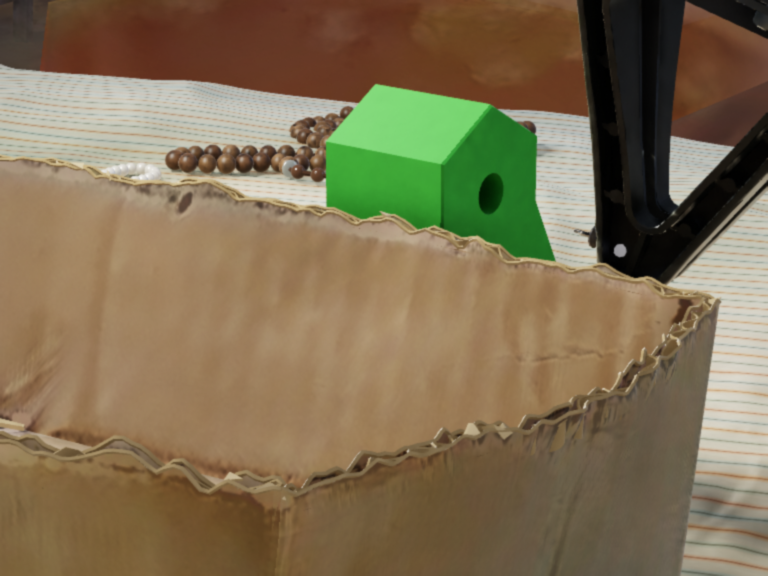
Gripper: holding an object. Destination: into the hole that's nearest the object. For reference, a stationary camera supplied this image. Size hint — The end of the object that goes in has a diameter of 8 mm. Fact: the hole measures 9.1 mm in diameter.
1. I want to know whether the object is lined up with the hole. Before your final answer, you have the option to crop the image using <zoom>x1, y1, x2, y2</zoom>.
<zoom>400, 90, 670, 360</zoom>
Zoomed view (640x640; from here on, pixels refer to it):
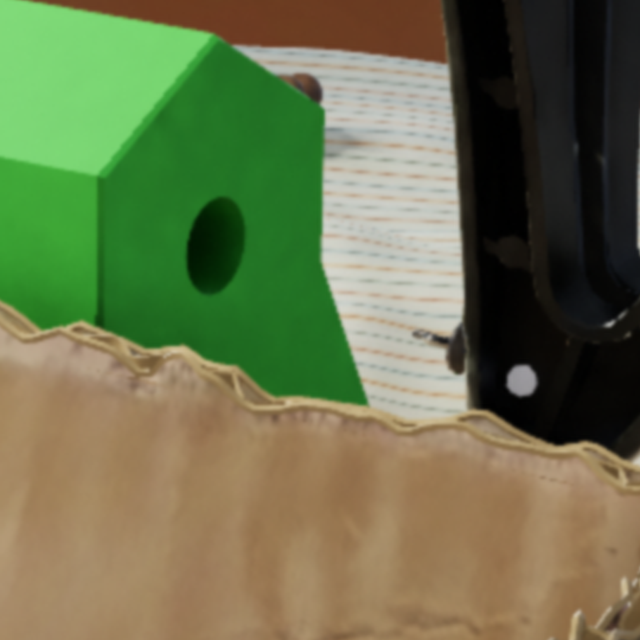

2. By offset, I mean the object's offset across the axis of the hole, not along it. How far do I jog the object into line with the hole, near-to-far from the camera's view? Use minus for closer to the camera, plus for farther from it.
+6.7 mm

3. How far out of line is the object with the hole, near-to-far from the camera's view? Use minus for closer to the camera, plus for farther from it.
-6.7 mm

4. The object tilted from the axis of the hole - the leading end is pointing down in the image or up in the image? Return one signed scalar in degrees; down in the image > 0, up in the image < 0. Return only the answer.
-4

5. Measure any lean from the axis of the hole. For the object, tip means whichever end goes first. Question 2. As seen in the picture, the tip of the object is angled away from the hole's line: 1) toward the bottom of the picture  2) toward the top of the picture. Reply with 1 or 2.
2
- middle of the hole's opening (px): x=215, y=246
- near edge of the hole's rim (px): x=187, y=240
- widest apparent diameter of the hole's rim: 100 px
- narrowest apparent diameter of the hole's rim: 56 px
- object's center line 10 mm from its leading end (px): x=508, y=361
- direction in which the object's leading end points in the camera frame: [-0.77, -0.26, 0.58]

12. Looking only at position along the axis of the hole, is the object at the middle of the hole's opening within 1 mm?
no
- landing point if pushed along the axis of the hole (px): x=164, y=280
